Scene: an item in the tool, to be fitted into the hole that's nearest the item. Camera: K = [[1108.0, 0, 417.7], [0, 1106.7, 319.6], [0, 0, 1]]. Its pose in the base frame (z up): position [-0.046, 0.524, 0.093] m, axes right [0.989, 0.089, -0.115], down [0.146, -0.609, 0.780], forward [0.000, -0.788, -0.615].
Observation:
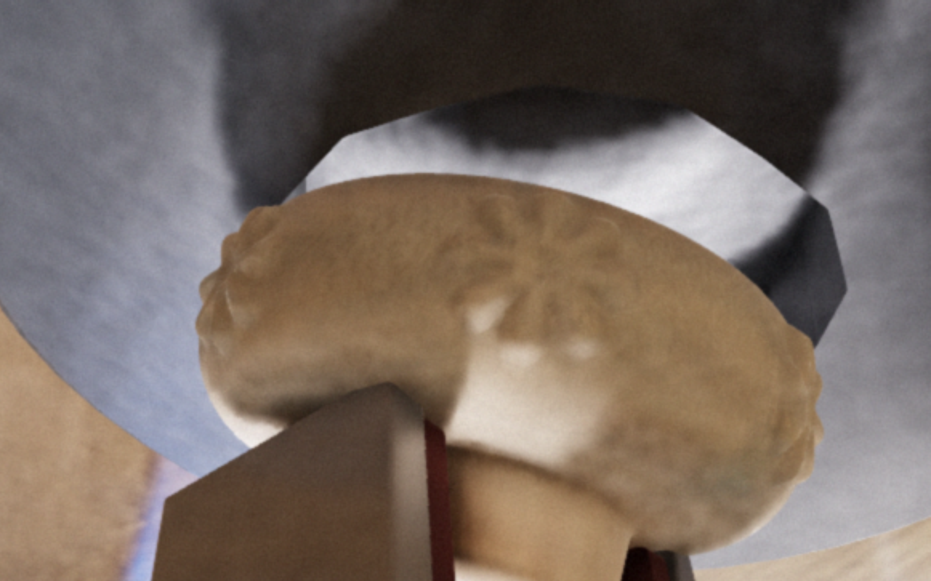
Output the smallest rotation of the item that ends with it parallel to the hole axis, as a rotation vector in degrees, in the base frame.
[-15, 6, 0]
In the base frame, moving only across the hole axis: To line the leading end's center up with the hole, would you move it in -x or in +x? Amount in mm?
+x, 4.3 mm
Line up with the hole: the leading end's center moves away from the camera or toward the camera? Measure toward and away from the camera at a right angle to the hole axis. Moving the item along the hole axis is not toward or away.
Away
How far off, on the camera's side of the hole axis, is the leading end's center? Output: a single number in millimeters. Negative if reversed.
+10.9
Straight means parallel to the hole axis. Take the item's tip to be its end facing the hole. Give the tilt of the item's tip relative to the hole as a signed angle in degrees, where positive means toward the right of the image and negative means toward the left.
+8°
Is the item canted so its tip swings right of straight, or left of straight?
Right
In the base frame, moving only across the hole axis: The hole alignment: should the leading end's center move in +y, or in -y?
-y
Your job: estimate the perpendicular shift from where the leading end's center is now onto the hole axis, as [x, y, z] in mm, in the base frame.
[4.3, -10.4, 0.0]
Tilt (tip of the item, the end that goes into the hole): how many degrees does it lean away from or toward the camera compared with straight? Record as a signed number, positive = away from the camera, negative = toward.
-15°
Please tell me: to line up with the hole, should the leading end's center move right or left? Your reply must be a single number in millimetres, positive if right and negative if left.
+2.9
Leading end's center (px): x=515, y=302
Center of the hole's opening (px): x=546, y=306
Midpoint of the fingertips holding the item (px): x=442, y=538
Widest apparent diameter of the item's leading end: 530 px
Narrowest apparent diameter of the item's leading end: 223 px
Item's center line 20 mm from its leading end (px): x=467, y=517
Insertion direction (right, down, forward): [0.12, -0.78, 0.62]
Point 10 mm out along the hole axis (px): x=541, y=387
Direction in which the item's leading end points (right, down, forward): [0.23, -0.90, 0.38]
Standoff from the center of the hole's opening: 8.6 mm
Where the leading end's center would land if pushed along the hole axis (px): x=521, y=231
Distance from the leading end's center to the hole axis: 11.3 mm
